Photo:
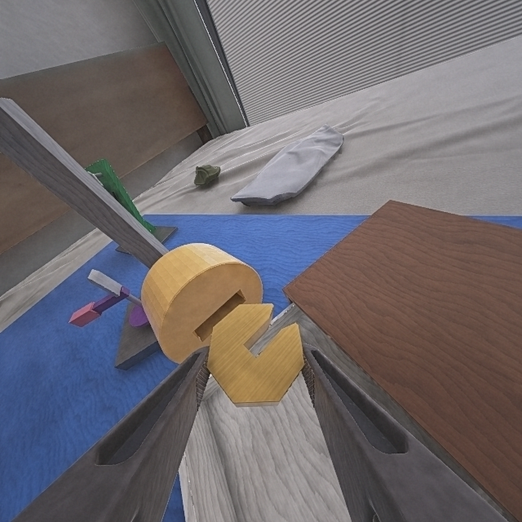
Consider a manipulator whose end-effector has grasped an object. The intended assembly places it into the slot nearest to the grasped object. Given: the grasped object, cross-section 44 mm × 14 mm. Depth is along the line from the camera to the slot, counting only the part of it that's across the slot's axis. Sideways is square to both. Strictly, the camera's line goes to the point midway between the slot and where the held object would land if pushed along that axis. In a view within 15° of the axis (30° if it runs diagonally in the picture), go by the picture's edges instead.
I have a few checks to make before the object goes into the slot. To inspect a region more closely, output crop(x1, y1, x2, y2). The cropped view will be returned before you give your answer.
crop(90, 170, 350, 430)
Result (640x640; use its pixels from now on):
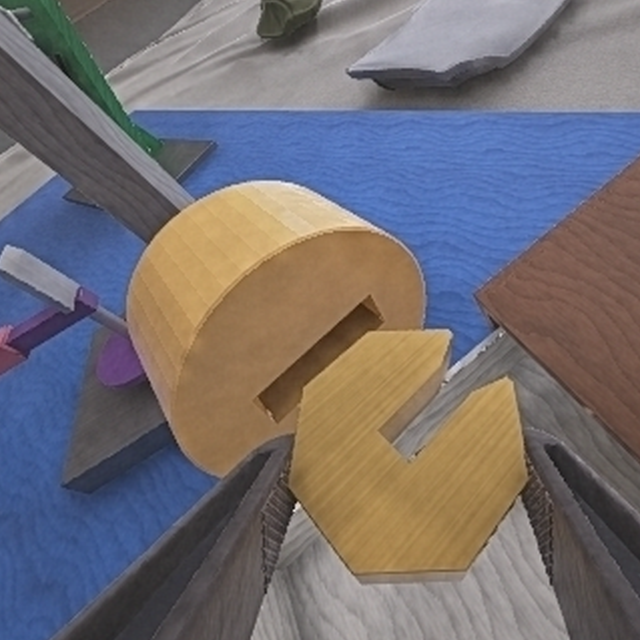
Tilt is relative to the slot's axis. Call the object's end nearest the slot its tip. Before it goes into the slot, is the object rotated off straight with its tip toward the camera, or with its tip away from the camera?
It's rotated with its tip toward the camera.
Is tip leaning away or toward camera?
toward
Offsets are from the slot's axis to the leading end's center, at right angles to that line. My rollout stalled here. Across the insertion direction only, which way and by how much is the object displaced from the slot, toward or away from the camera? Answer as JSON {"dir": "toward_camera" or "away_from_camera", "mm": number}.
{"dir": "toward_camera", "mm": 25.5}
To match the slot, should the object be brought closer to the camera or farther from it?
Farther
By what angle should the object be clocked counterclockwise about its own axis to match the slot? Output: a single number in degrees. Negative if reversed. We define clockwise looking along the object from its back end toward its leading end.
8
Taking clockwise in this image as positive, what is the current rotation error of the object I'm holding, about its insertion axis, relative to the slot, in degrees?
+8°
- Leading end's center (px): (341, 372)
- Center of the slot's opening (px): (324, 357)
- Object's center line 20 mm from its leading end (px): (402, 435)
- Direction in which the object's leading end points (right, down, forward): [-0.73, -0.49, 0.48]
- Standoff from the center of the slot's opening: 29.6 mm
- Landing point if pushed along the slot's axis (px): (282, 312)
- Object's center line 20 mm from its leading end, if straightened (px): (396, 428)
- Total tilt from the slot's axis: 14°
